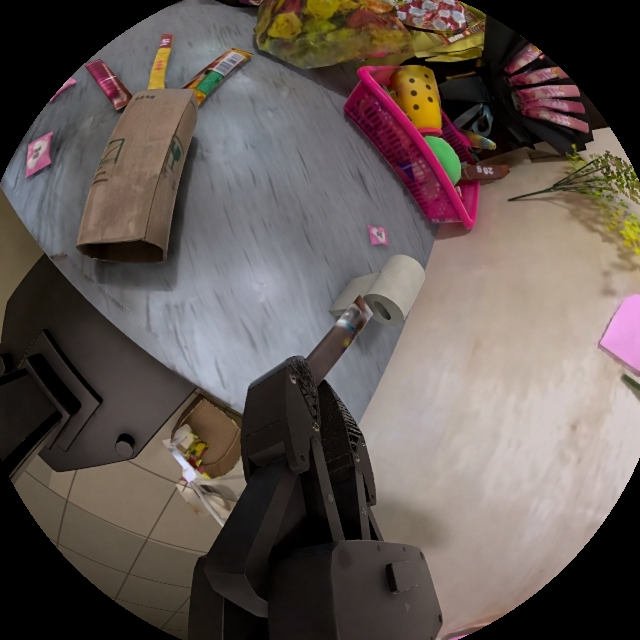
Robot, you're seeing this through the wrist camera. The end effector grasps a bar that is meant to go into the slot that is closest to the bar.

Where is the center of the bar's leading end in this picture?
(366, 304)
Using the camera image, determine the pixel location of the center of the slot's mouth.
(382, 310)
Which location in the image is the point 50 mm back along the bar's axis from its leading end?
(330, 349)
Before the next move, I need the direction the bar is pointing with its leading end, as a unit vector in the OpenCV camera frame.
[0.61, -0.70, 0.37]
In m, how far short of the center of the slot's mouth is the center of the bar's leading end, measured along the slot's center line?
0.001 m
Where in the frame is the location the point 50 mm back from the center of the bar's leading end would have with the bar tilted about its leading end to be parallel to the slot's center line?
(334, 351)
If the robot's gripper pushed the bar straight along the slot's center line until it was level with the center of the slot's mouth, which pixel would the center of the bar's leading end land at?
(367, 303)
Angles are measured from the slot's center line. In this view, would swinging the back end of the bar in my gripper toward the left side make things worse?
Yes
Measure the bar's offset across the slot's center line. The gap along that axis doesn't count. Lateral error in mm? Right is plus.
-14 mm
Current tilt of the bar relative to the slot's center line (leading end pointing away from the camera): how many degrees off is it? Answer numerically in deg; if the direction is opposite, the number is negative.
0
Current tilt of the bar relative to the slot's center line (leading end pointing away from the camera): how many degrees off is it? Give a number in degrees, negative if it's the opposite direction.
0
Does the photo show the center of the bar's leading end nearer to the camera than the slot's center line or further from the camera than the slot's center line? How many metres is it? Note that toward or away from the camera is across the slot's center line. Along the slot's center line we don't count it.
further, 0.003 m
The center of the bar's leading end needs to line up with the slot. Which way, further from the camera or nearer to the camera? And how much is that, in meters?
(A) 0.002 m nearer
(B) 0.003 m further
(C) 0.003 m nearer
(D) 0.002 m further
C
